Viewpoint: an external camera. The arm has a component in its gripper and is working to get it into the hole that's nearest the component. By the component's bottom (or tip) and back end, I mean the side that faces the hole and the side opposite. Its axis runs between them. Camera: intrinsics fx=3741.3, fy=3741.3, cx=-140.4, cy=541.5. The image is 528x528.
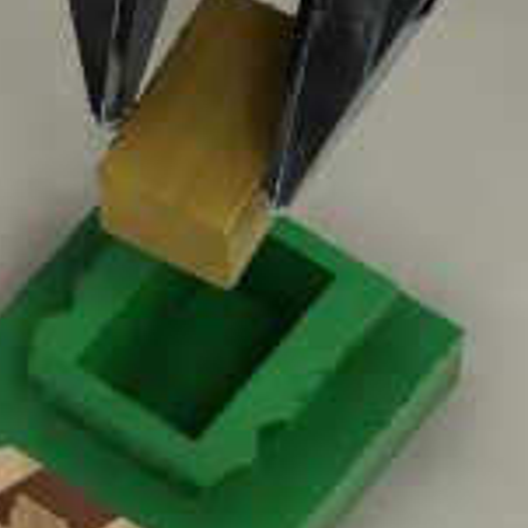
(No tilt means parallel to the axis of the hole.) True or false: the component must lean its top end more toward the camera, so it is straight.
False
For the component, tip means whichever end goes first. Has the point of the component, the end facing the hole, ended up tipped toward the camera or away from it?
Away from it
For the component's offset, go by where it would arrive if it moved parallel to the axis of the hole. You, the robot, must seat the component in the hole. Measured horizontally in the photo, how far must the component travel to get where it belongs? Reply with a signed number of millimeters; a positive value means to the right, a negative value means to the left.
-1.6 mm
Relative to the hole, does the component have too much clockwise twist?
No.
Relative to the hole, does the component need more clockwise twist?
Yes.
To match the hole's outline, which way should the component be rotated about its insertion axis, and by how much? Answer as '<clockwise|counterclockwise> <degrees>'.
clockwise 7
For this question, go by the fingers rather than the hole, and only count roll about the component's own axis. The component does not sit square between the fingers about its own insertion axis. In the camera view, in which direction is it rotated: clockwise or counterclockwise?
Clockwise
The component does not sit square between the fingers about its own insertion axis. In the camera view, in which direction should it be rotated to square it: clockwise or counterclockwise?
Counterclockwise
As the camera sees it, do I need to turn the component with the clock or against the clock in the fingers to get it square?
against
